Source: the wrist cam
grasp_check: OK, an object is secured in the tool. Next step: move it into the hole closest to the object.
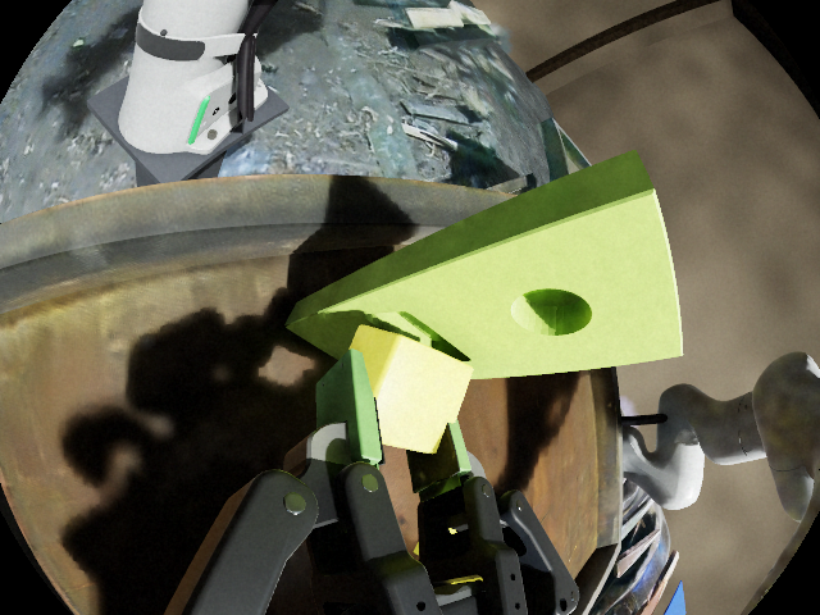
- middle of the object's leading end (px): [418, 345]
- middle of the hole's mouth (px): [417, 339]
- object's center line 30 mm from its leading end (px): [388, 428]
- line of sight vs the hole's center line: 65.6°
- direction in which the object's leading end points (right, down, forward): [0.33, -0.92, 0.21]
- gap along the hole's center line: 5.2 mm
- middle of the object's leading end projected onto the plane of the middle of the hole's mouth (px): [422, 332]

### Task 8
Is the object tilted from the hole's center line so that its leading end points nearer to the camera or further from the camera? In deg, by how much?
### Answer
nearer, 17.1°

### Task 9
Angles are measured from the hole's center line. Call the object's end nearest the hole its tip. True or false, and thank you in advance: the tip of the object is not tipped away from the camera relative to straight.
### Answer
True

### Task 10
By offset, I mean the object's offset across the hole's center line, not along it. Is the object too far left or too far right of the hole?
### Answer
right

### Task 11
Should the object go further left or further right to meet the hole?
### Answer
left

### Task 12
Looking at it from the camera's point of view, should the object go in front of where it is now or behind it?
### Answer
behind

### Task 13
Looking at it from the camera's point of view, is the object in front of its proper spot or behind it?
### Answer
front
